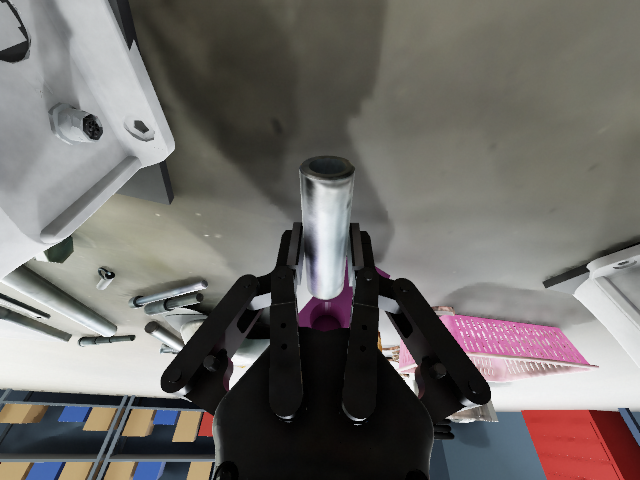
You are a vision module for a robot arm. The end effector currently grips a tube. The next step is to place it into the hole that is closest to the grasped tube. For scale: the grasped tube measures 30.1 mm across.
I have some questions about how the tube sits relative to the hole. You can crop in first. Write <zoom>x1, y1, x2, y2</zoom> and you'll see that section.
<zoom>190, 140, 450, 400</zoom>
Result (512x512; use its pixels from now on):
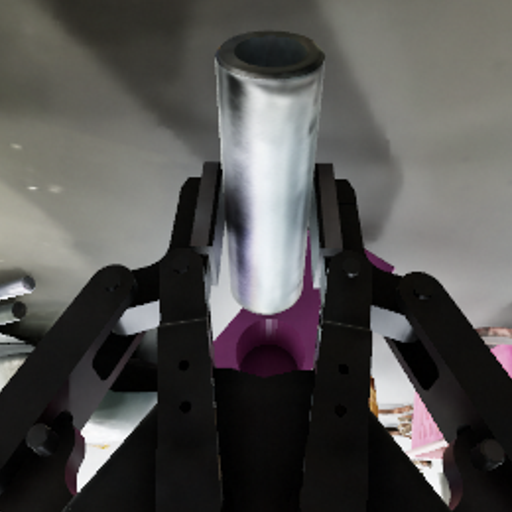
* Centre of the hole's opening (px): x=270, y=352
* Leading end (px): x=265, y=285
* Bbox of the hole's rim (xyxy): [235, 319, 305, 388]
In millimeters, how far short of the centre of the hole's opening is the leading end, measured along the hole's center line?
Can't tell exactly from this far: probably 25 to 49 mm. A closer look would help.
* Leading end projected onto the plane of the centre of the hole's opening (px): x=264, y=323
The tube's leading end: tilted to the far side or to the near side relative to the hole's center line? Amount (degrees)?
12.4° to the near side
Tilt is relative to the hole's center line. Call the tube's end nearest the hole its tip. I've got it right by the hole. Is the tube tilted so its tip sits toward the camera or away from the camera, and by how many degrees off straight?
Tip toward the camera, 12.4°
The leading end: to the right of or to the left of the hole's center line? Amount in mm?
3.6 mm left
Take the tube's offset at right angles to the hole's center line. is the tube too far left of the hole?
yes
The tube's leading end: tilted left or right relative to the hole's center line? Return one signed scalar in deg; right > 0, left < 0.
0.9
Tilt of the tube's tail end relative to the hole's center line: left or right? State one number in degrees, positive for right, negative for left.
-0.9
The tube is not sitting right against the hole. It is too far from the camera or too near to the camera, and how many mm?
Too far from the camera, by 13.6 mm.
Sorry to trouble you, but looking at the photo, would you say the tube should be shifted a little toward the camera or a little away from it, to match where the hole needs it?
toward
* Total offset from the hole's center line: 14.1 mm
